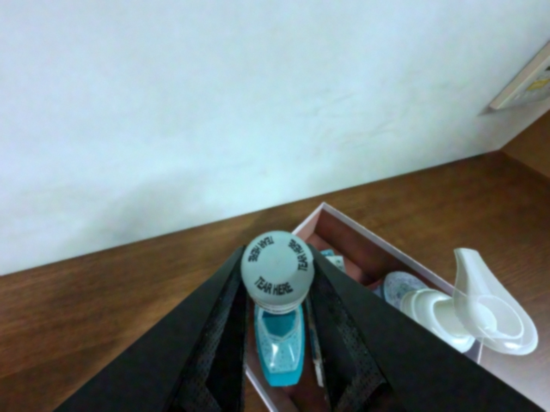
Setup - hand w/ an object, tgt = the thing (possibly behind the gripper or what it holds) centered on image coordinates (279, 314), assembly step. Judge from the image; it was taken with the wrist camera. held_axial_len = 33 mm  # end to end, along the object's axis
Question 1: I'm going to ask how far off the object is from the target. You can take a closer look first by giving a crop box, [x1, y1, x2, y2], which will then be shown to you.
[190, 200, 360, 370]
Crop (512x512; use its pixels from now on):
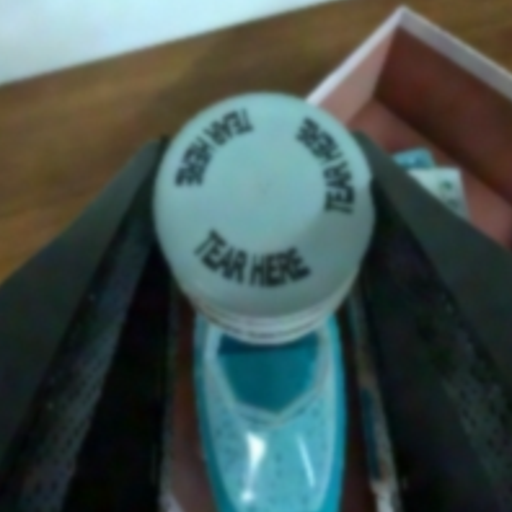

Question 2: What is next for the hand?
Move the object 15 mm toward the bottom of the picture. Then guide it straight on.
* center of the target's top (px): [268, 345]
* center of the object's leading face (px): [265, 245]
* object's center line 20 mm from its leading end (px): [264, 214]
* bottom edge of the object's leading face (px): [266, 344]
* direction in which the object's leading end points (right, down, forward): [0.02, 0.61, 0.80]
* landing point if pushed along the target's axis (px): [265, 267]
